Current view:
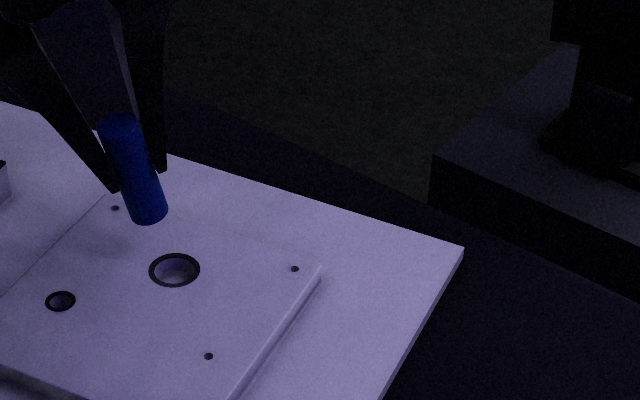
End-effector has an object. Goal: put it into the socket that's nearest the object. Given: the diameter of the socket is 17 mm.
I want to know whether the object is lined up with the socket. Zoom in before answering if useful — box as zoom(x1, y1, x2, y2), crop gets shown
zoom(10, 30, 310, 330)
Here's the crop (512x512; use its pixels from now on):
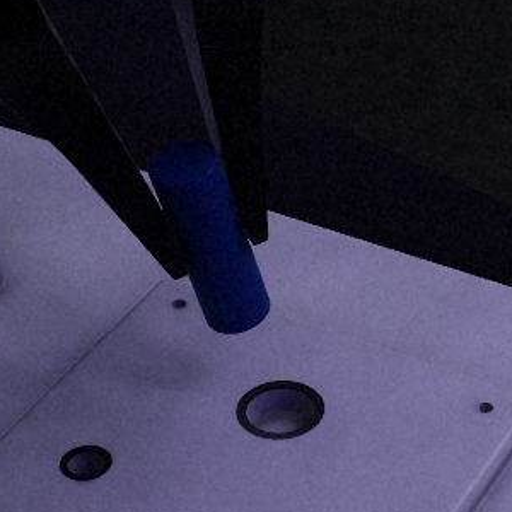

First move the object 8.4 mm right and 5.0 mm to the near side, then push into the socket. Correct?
Not yet. Tilt the object's rear end 11 degrees right and 6 degrees to the far side, pivoting on its leading end. Then make that move, and slide it straight in.

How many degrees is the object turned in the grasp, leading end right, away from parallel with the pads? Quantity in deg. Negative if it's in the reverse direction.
-1
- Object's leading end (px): [238, 311]
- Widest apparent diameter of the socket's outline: 69 px
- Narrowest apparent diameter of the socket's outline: 46 px
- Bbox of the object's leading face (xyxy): [205, 286, 271, 335]
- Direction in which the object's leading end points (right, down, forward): [0.15, 0.69, 0.71]
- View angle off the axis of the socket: 48 degrees
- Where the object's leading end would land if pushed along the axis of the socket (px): [245, 398]
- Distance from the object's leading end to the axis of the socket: 9.8 mm
